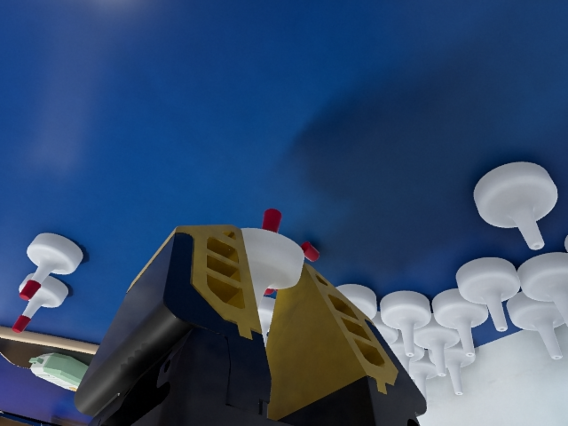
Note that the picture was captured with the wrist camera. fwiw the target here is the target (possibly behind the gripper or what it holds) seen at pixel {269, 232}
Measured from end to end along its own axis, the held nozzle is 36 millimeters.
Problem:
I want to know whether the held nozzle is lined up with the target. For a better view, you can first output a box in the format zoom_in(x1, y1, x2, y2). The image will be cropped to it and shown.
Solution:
zoom_in(170, 170, 310, 310)
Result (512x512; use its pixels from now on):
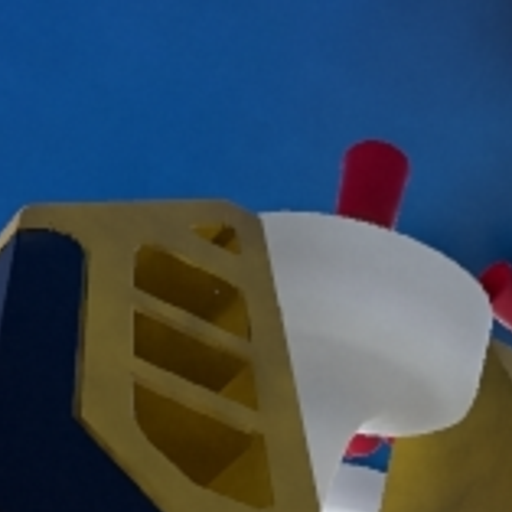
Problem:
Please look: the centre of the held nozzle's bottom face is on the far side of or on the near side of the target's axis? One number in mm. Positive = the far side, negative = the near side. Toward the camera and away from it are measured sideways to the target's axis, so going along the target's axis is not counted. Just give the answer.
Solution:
-2.0
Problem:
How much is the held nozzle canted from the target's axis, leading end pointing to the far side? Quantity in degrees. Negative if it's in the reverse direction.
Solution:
-15
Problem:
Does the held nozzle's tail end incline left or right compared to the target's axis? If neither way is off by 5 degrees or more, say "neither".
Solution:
neither
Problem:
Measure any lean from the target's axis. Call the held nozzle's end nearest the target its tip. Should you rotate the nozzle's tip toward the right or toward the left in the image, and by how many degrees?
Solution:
Toward the left, 4°
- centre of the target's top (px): [363, 227]
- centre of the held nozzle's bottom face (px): [351, 286]
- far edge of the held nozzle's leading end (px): [342, 340]
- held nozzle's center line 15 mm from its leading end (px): [315, 411]
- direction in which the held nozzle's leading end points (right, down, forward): [0.23, -0.83, 0.50]
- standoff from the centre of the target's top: 10.6 mm
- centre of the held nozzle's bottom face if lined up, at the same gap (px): [349, 297]
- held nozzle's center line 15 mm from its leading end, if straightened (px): [328, 397]
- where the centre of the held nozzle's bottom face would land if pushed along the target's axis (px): [366, 216]
